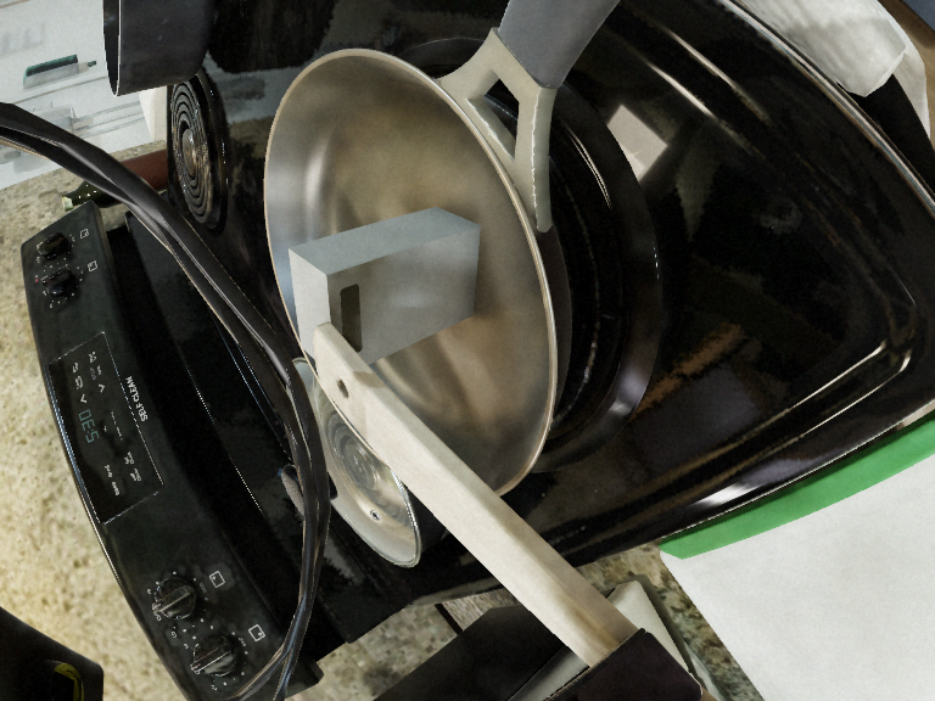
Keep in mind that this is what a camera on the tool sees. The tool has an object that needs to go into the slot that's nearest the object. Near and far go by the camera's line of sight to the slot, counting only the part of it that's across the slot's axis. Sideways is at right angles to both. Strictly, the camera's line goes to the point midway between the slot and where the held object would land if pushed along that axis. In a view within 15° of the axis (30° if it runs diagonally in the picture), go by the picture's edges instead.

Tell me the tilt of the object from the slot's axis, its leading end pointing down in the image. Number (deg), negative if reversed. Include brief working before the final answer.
Leading end at (320, 348)
50 mm back along its center line: (402, 443)
If it were straight, that would be at (410, 429)
The difference has a component of 16.7 px down in the image
At about 3.46 px/mm, that's 16.7 / 3.46 = 4.8 mm
Its back end leans asin(4.8 / 50) = 6° that way, so its leading end points up in the image
Final answer: -6
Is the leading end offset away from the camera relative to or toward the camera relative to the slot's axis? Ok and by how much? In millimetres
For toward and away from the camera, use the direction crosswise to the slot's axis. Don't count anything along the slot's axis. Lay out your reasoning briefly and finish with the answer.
Leading end at (320, 348), slot at (351, 321)
Gap along the axis ≈ 1.2 mm
Pushed straight in, it lands at (318, 347)
Its miss has a component of 9.2 px toward the camera
Scale that way ≈ 2.05 px/mm
Offset = 9.2 / 2.05 = 4.5 mm
Final answer: Toward, 4.5 mm
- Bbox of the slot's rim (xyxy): [339, 282, 362, 358]
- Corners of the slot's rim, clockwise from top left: (339, 290), (358, 282), (362, 350), (344, 358)
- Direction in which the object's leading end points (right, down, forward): [-0.65, -0.54, 0.53]
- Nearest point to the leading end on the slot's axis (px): (353, 323)
